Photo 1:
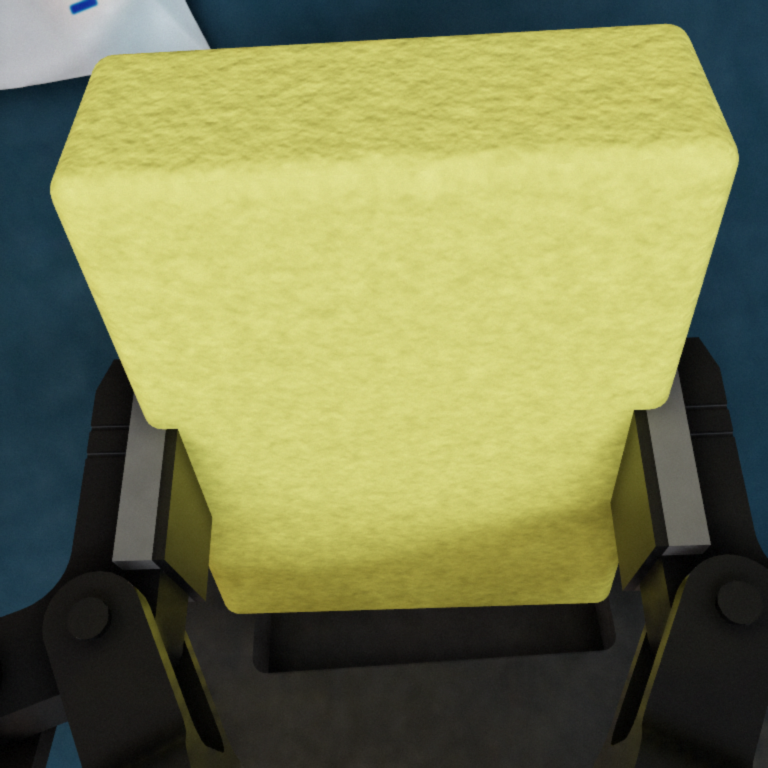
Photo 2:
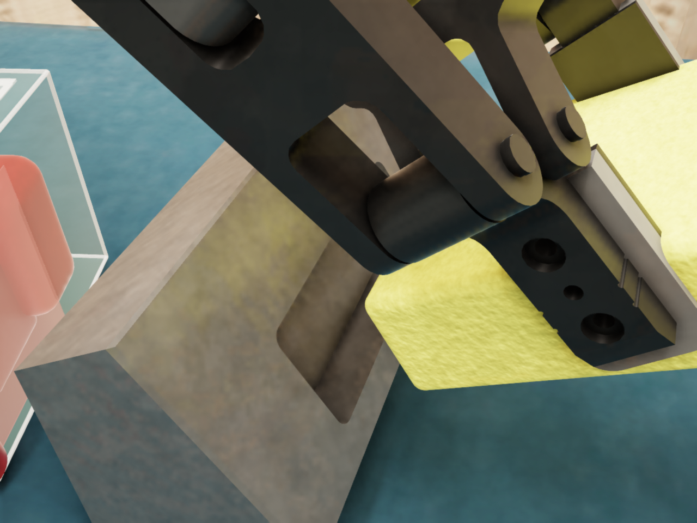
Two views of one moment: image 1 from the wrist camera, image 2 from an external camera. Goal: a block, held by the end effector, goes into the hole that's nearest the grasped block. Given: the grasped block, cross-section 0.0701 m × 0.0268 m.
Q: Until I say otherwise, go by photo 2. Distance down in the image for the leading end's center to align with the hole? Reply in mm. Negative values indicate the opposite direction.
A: 2.3

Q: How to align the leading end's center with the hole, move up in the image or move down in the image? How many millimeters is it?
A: 2.3 mm down

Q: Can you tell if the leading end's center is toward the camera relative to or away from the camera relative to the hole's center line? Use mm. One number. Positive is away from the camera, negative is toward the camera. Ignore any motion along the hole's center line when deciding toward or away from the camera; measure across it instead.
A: 0.6

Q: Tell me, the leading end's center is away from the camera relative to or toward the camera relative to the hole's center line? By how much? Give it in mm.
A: 0.6 mm away

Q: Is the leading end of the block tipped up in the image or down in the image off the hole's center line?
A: Up

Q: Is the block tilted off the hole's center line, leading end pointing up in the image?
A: Yes

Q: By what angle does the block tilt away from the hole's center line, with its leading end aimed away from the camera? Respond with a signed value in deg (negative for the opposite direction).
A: 1.0

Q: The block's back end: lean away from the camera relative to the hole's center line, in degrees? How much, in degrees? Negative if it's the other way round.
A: -1.0

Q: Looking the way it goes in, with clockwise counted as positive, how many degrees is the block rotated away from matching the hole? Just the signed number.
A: +1.6

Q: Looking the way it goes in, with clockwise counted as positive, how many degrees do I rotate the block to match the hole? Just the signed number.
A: -1.6

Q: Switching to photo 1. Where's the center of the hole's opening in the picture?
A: [428, 591]

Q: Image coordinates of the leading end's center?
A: [414, 548]

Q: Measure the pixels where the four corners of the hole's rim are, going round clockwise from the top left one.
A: [259, 539], [591, 515], [619, 649], [251, 674]

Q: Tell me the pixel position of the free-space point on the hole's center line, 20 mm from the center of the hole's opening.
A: [423, 545]

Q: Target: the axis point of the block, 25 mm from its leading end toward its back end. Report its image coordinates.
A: [410, 475]

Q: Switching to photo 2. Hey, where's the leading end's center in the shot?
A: [435, 251]

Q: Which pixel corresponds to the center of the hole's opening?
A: [363, 279]

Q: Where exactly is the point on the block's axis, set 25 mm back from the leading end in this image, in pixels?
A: [531, 230]

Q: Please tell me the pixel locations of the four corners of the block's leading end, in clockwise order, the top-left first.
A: [451, 137], [490, 213], [414, 394], [357, 305]

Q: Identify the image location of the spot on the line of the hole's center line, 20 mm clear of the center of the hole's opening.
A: [429, 263]

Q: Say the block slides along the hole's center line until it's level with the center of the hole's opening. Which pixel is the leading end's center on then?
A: [362, 270]

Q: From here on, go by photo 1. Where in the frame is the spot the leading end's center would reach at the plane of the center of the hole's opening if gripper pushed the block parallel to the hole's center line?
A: [420, 599]

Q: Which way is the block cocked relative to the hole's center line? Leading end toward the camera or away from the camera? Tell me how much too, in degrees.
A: 0.9 degrees toward

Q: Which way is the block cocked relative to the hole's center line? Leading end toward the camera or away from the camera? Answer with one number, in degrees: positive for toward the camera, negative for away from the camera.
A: 0.9

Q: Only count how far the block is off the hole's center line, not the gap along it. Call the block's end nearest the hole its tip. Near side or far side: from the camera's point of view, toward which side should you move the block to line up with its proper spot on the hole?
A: Far side
